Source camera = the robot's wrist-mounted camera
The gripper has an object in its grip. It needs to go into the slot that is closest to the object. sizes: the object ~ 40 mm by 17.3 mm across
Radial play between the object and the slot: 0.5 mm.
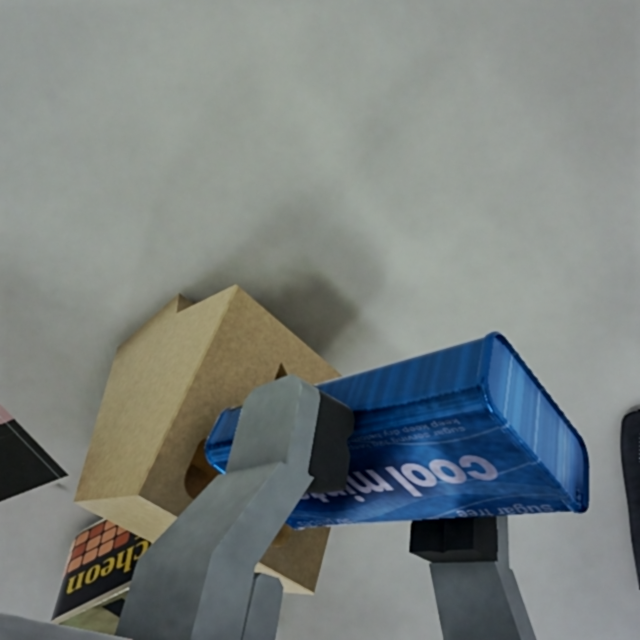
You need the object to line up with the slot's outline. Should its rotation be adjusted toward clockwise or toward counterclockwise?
It should be adjusted toward counterclockwise.
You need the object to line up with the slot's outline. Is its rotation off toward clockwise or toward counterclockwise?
It's off toward clockwise.
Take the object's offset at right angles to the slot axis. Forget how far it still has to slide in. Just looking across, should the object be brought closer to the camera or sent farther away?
farther away
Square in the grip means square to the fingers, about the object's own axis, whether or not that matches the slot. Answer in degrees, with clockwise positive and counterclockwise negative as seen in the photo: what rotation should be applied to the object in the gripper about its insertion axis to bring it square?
-13°
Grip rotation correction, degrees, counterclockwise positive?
+13°
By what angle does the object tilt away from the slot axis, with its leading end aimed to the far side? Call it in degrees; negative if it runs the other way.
-1
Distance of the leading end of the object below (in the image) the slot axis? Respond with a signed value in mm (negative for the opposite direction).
-5.6
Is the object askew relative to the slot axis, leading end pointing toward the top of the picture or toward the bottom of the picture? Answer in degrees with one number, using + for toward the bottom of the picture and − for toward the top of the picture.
1
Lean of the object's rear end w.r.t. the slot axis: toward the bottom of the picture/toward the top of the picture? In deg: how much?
up, 1°
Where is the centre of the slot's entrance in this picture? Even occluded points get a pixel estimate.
(245, 492)
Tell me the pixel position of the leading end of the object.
(264, 469)
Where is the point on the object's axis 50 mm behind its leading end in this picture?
(416, 444)
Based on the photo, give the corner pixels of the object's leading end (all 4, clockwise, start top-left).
(226, 400), (320, 481), (301, 536), (197, 455)
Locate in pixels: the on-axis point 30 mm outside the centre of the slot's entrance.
(319, 485)
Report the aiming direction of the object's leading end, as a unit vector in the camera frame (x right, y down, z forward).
[-0.72, 0.28, 0.64]
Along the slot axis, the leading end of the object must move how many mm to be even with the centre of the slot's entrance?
13.2 mm
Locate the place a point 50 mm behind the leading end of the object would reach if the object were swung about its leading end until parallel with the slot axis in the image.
(415, 450)
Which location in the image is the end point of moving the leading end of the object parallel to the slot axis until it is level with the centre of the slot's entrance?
(234, 473)
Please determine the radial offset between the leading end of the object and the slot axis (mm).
6.6 mm
